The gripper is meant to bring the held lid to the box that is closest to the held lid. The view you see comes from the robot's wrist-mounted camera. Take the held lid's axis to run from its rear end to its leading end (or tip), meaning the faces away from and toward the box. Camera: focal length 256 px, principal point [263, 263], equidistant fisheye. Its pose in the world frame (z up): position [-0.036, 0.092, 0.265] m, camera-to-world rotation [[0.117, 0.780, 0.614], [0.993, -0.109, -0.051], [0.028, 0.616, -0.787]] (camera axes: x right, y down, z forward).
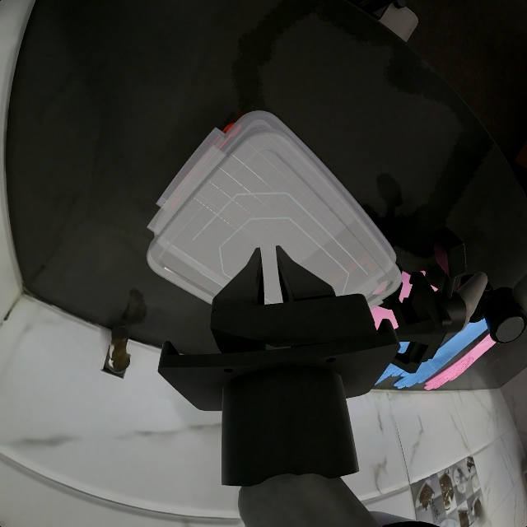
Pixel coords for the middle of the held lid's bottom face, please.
[287, 267]
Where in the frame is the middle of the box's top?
[285, 250]
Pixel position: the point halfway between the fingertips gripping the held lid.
[268, 253]
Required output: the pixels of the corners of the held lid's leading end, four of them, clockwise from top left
[265, 113], [404, 276], [296, 341], [140, 255]
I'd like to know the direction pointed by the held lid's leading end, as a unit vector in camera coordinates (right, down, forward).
[-0.05, -0.67, 0.74]
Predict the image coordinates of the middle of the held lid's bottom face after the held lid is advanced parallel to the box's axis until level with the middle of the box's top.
[286, 261]
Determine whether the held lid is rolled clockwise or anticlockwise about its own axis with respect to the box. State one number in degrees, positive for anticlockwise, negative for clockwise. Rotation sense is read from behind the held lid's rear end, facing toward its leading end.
-1
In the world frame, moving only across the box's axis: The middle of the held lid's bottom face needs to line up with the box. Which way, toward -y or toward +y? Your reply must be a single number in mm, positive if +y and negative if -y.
-0.4
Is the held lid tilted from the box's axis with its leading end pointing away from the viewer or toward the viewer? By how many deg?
toward, 4°
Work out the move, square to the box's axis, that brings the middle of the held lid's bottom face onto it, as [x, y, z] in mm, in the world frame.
[-11.5, -0.4, 0.0]
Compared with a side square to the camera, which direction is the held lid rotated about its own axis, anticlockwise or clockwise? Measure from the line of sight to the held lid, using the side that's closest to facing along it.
anticlockwise
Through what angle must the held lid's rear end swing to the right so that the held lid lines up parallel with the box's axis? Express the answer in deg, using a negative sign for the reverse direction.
-1
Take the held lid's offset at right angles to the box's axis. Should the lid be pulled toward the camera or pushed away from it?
pulled
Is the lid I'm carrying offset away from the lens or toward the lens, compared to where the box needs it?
It's offset away from the lens.
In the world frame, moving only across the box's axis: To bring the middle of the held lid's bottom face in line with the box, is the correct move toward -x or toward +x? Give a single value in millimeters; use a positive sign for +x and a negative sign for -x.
-11.5
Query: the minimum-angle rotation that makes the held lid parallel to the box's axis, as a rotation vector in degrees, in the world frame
[1, -4, 0]
